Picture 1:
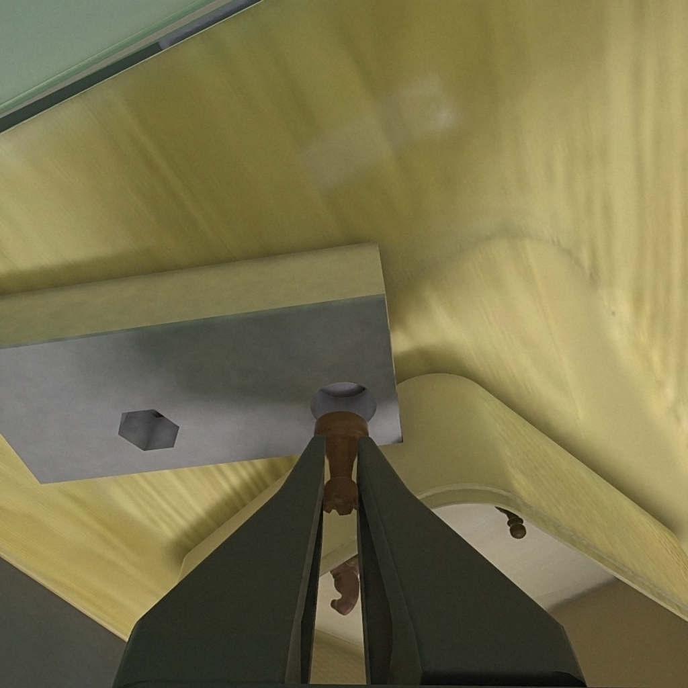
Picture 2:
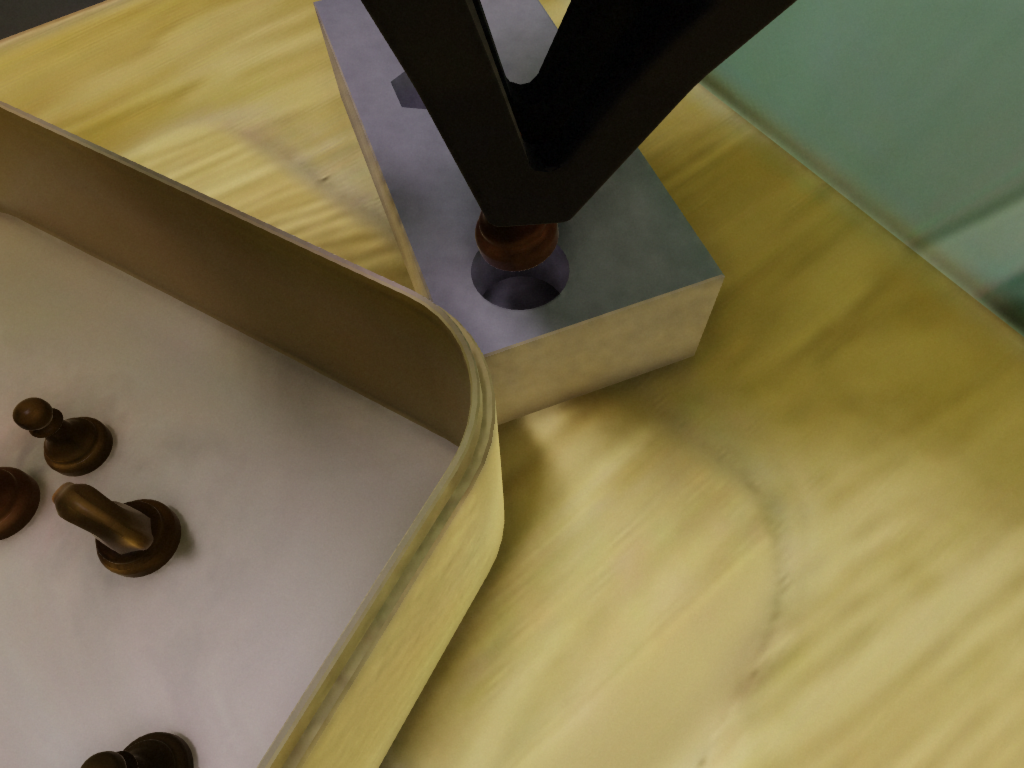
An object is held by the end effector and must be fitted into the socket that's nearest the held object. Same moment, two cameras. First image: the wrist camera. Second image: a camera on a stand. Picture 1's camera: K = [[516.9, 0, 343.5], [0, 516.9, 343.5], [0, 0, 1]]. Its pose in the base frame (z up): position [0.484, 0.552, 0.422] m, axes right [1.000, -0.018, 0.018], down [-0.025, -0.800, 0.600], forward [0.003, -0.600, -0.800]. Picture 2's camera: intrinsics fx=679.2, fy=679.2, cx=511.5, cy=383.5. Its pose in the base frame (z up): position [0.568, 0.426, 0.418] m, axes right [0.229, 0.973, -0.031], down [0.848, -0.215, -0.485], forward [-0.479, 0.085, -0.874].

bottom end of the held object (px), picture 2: (518,239)
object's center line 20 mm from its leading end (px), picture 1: (340,490)
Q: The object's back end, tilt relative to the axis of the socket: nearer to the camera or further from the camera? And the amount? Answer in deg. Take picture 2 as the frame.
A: nearer, 1°
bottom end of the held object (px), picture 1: (341,426)
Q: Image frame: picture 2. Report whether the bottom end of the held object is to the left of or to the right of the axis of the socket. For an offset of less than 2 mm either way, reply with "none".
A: none
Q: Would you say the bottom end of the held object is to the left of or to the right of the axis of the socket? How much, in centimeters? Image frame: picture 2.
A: 0.00 cm
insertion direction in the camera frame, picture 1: [-0.02, -0.60, 0.80]
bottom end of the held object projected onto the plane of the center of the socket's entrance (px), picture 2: (519,266)
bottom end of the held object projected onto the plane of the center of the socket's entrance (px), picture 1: (341,406)
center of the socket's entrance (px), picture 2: (520,269)
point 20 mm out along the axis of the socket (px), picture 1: (344,459)
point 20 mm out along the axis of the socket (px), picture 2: (517,196)
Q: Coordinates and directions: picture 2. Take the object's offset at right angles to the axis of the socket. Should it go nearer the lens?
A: Yes
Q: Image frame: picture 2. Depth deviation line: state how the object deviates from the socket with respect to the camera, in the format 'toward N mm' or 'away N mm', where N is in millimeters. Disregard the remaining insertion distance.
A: away 0.8 mm
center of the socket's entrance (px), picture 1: (343,407)
